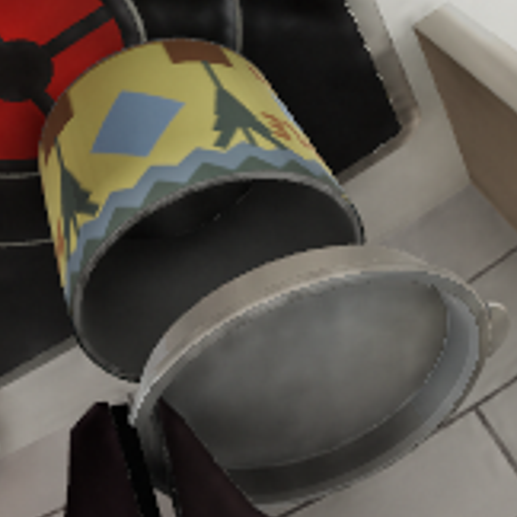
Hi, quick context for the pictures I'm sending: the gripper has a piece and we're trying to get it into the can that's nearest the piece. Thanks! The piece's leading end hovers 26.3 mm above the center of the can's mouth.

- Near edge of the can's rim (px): (177, 198)
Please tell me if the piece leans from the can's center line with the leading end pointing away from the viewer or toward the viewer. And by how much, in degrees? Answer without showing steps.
5° away
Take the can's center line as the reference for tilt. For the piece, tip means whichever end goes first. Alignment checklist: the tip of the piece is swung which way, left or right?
right
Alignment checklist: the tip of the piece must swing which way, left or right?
left
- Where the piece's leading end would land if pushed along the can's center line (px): (252, 268)
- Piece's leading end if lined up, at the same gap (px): (270, 395)
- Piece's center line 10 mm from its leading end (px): (321, 412)
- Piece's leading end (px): (302, 369)
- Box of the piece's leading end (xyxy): [138, 244, 449, 462]
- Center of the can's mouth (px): (224, 293)
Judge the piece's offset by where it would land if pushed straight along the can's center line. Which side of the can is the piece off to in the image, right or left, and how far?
Right, 7.1 mm
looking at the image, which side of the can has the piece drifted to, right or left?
right
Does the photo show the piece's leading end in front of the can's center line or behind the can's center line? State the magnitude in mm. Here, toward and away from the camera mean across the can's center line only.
3.7 mm in front
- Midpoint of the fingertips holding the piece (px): (146, 446)
